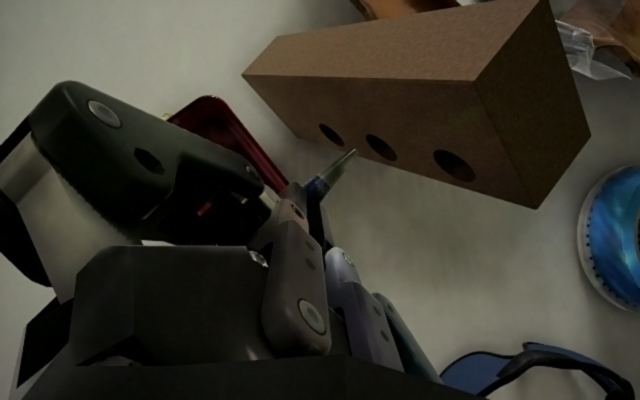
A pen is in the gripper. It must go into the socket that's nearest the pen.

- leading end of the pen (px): (356, 150)
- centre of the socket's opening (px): (381, 147)
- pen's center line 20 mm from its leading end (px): (322, 184)
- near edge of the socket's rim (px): (386, 142)
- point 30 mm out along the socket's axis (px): (334, 203)
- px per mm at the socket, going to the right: 2.4
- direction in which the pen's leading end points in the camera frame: [0.70, -0.70, 0.09]
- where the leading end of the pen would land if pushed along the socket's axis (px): (366, 138)
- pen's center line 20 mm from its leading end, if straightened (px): (325, 186)

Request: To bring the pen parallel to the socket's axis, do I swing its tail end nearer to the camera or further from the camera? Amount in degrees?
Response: nearer, 3°

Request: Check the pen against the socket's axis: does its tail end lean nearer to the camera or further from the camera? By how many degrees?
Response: further, 3°

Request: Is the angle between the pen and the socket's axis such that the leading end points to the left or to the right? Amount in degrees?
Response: right, 5°

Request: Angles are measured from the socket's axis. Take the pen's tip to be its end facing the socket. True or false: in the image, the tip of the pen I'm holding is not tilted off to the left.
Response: True

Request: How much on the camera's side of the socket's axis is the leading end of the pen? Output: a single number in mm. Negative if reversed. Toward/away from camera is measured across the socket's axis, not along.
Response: -2

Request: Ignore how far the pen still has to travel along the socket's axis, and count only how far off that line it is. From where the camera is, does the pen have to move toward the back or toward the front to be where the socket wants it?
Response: front
